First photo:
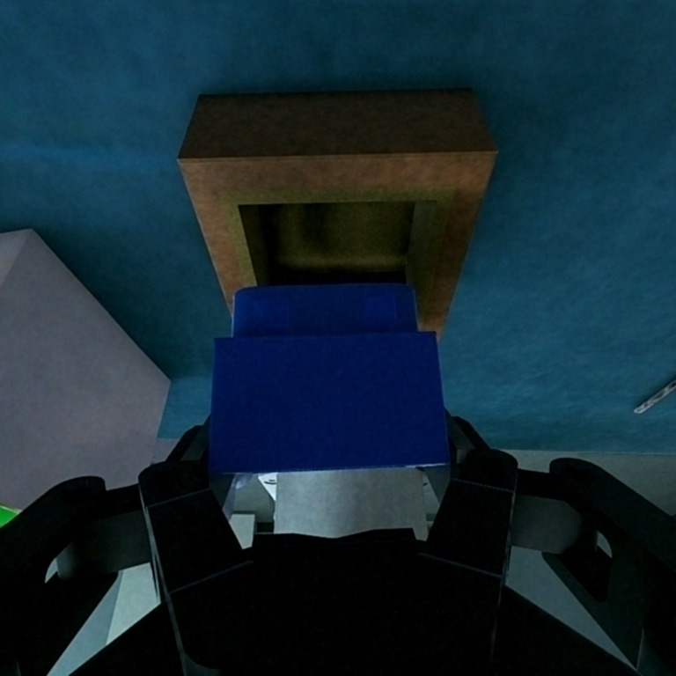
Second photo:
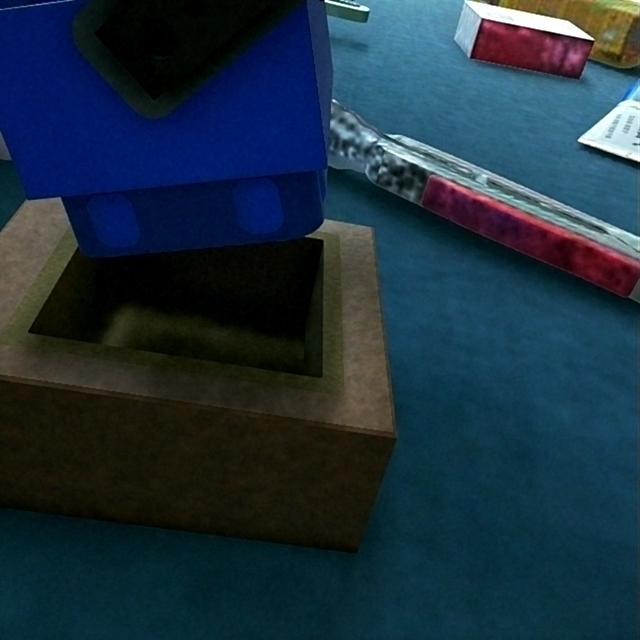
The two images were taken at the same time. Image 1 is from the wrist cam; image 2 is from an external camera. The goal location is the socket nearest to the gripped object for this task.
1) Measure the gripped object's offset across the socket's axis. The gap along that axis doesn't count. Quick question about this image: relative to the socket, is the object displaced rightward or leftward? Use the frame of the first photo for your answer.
It's displaced leftward.

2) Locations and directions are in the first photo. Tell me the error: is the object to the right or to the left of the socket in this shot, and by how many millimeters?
To the left, 5.5 millimeters

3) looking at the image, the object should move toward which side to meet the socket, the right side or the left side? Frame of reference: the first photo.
the right side

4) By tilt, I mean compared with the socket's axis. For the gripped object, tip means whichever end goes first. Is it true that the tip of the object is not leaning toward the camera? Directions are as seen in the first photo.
No

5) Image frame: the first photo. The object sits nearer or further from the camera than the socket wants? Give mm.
Nearer, 0.9 mm.
